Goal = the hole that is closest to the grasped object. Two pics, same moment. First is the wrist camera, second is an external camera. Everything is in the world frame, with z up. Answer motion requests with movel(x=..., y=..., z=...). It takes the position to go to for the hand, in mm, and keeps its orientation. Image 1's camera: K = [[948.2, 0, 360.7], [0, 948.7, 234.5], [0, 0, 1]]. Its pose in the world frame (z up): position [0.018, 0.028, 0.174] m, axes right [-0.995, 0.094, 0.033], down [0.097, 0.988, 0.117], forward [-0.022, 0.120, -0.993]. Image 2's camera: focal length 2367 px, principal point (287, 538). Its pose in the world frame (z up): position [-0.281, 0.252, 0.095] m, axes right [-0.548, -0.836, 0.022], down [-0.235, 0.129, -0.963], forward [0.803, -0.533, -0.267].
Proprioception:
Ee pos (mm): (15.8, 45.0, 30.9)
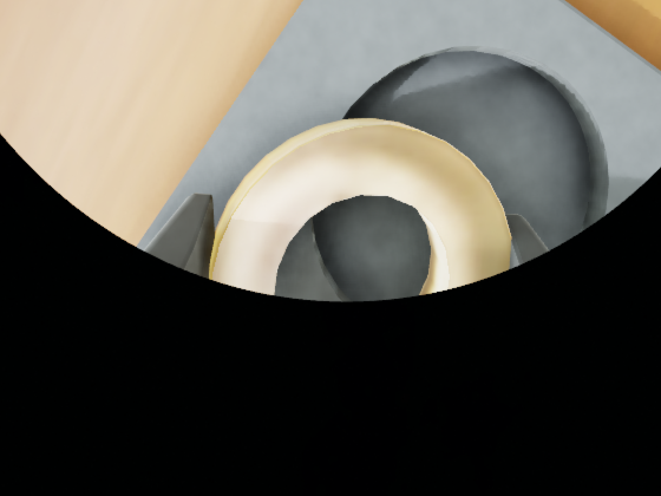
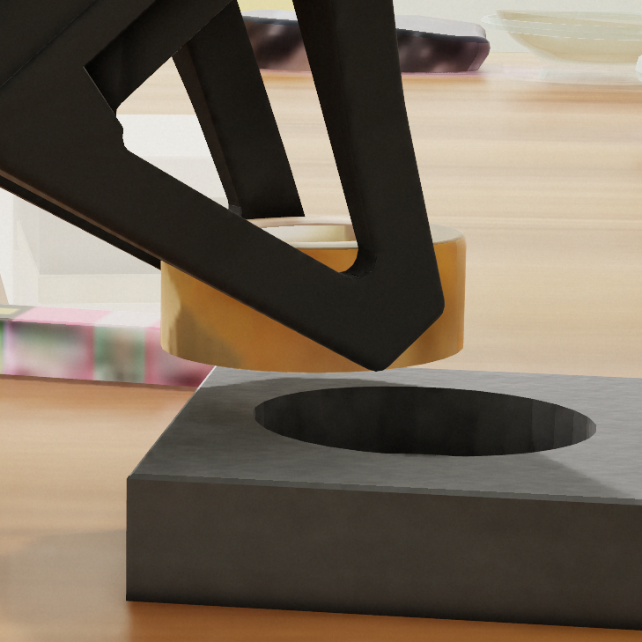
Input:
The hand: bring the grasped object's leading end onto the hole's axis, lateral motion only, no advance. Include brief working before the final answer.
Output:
Now at (15.8, 45.0, 30.9)
Move by (-19.4, -7.5, 0.0)
x: 15.8 - 19.4 = -3.6
y: 45.0 - 7.5 = 37.5
z: 30.9 + 0.0 = 30.9
=> movel(x=-3.6, y=37.5, z=30.9)
